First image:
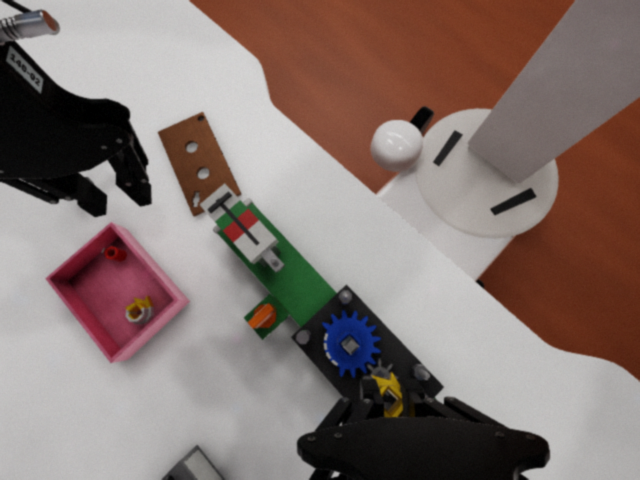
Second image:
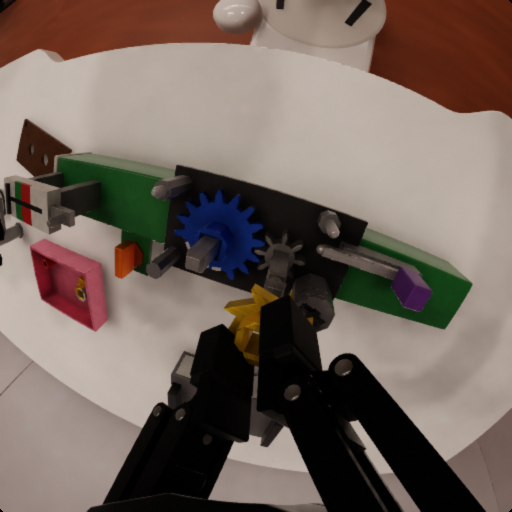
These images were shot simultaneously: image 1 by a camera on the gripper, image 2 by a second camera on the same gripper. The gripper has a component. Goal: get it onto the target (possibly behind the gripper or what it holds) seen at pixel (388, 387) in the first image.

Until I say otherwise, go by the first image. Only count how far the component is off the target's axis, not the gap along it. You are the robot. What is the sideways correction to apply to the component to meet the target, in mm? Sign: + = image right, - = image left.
+3.3 mm
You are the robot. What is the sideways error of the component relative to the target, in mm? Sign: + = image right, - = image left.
-3.3 mm
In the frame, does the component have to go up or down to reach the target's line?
It has to go up in the frame.
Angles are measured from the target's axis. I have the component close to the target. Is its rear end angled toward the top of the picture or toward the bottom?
Top
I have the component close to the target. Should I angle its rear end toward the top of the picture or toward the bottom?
Bottom
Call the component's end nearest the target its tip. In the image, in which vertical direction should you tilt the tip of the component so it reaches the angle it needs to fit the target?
Up
